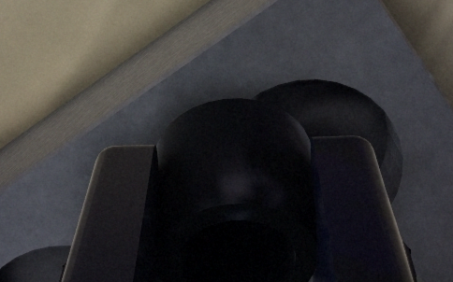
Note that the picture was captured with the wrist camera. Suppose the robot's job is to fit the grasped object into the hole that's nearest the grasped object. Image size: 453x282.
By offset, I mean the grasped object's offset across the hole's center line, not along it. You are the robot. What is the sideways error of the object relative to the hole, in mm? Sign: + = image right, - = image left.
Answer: -9 mm
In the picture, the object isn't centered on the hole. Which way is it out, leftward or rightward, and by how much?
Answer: Leftward, 9 mm
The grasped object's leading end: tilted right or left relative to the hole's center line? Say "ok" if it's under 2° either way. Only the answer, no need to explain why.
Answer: right
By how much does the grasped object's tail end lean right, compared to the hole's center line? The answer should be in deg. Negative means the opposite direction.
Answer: -3
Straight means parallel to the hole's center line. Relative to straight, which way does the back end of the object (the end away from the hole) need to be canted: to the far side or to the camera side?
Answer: Camera side
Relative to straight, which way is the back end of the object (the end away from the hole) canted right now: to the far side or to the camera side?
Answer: Far side
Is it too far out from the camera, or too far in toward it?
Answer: Too far in toward the camera, 5 mm.
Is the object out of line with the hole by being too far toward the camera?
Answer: Yes
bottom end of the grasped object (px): [233, 160]
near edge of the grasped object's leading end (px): [219, 98]
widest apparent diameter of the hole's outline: 193 px
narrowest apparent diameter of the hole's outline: 173 px
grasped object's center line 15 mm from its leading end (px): [236, 247]
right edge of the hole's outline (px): [403, 154]
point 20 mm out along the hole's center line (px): [326, 244]
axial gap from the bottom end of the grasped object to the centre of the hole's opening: 4 mm
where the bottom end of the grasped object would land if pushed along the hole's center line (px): [232, 149]
